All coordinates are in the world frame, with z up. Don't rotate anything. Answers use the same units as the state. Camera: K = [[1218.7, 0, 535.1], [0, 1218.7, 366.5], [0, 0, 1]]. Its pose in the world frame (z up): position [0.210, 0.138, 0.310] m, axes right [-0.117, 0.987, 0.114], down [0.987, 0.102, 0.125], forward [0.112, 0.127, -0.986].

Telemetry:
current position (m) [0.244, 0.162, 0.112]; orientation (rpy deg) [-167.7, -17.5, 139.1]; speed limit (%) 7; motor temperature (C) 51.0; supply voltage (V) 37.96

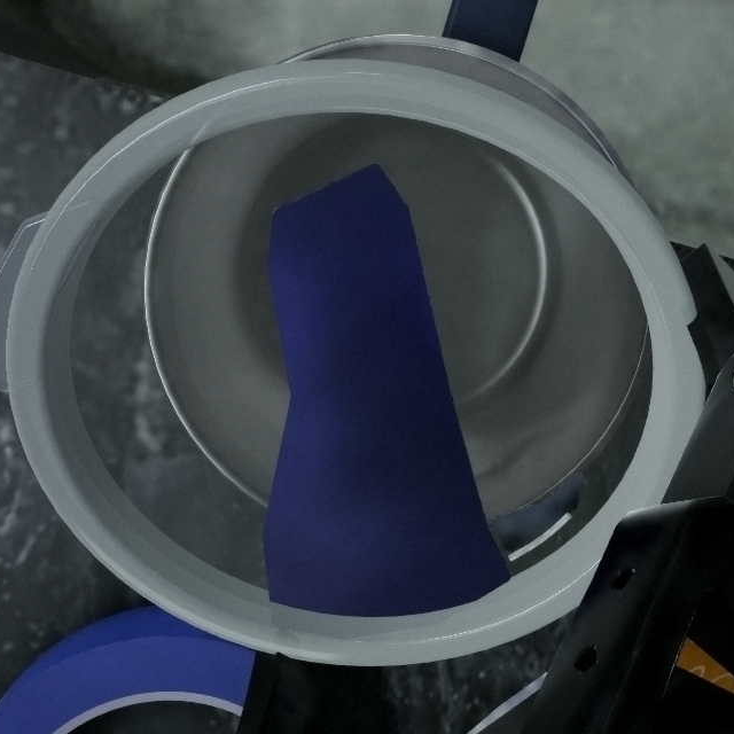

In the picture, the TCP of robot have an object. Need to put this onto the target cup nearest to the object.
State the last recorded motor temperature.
51.0 C
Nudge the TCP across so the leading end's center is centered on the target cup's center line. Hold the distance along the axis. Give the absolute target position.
[0.232, 0.167, 0.112]
